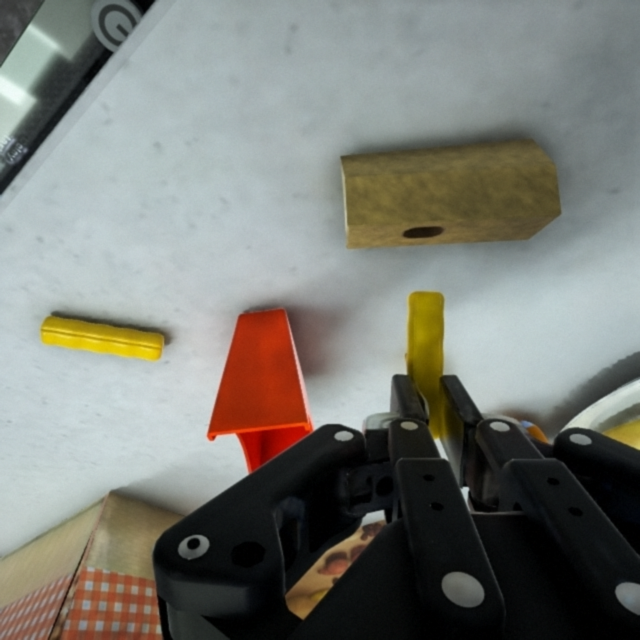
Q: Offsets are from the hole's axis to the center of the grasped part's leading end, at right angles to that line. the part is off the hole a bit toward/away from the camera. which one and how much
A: away, 8 mm
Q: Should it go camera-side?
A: Yes.
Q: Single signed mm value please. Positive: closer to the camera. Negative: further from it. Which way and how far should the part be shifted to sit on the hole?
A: 8
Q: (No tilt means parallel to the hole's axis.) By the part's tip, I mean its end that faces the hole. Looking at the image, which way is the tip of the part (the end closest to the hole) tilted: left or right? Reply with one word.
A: right
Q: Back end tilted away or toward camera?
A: away
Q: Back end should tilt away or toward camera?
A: toward
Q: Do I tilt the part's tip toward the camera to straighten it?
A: No.
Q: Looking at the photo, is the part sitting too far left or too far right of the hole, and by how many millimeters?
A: Too far left, 1 mm
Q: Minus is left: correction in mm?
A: 1 mm
